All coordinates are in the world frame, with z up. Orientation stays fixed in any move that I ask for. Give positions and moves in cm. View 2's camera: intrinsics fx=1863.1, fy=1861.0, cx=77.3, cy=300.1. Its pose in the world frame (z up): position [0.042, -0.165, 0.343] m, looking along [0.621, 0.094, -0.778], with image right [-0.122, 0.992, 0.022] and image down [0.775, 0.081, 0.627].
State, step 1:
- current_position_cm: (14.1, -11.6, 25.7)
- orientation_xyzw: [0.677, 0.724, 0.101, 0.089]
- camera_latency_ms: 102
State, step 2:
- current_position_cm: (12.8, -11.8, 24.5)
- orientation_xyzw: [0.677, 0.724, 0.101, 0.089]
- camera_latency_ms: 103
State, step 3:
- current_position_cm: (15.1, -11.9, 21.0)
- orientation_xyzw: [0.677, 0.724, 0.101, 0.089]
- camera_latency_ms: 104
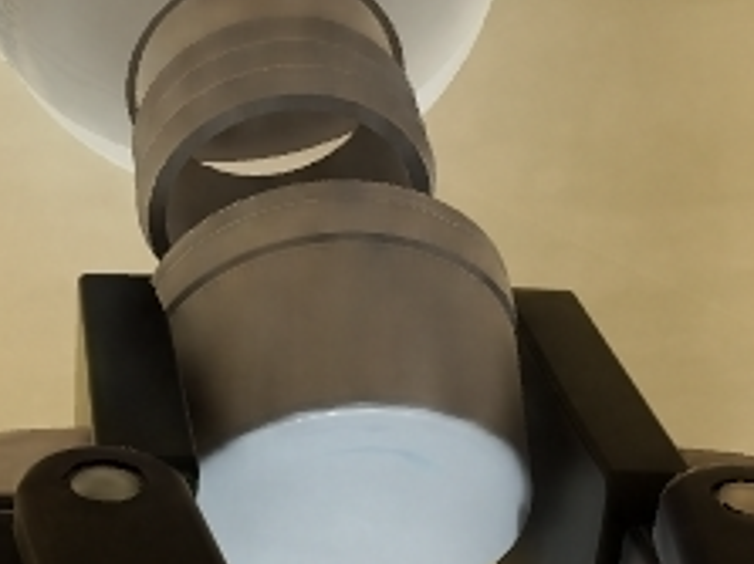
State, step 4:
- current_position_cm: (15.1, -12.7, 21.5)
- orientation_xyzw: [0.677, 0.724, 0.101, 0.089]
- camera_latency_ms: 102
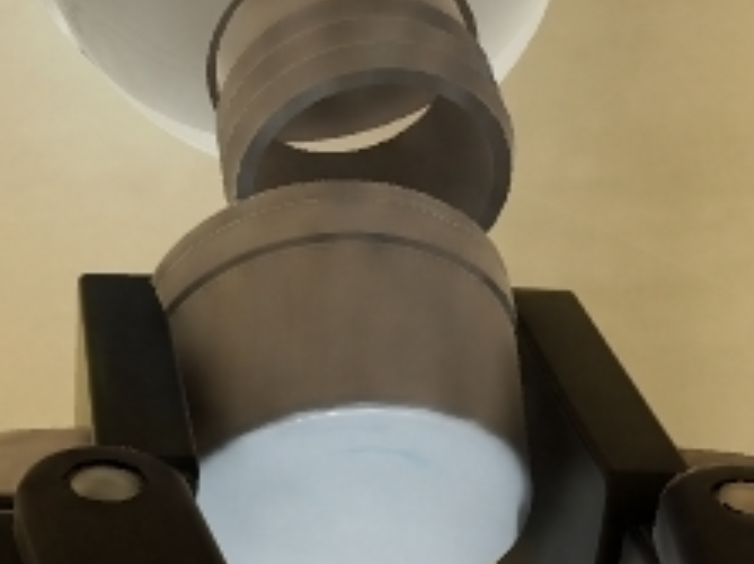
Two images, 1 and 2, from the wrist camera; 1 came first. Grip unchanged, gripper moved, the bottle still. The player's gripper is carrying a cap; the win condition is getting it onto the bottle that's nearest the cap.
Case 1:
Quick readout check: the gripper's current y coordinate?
-12.7 cm
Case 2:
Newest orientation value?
[0.677, 0.724, 0.101, 0.089]
